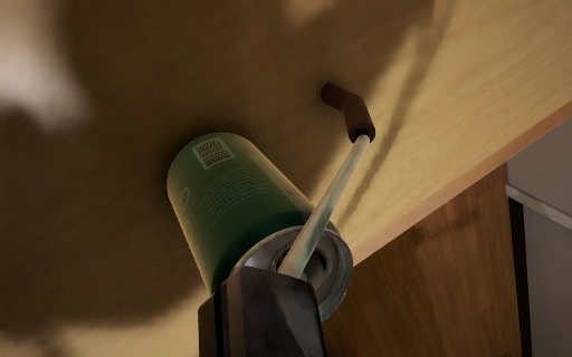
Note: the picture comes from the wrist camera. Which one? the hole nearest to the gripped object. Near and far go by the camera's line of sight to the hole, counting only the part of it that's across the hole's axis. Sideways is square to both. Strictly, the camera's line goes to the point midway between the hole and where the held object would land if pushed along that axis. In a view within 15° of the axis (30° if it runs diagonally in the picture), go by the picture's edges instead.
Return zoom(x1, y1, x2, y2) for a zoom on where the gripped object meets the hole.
zoom(320, 60, 440, 180)
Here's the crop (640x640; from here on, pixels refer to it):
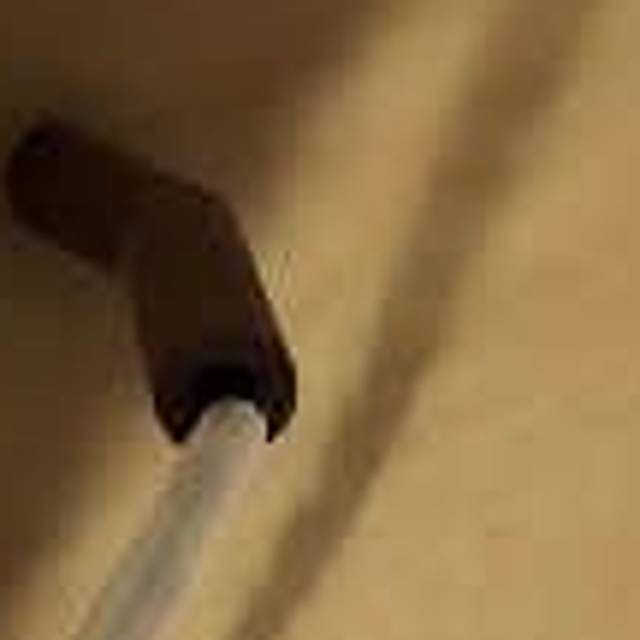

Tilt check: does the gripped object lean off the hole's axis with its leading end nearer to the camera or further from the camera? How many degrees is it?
further, 12°

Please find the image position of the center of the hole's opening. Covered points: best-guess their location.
(226, 396)

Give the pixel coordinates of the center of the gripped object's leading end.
(233, 429)

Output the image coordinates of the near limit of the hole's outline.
(216, 364)

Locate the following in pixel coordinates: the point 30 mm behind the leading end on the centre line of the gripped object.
(161, 561)

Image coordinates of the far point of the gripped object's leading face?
(241, 461)

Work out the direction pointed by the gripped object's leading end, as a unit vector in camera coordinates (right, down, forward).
[0.34, -0.41, 0.85]

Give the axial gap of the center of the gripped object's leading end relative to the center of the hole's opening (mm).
6.4 mm

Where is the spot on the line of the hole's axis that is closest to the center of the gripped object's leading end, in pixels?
(236, 428)

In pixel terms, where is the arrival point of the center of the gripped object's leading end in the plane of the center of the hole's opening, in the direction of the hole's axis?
(223, 397)

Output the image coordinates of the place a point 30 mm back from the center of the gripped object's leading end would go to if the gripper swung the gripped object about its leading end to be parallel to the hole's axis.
(289, 608)
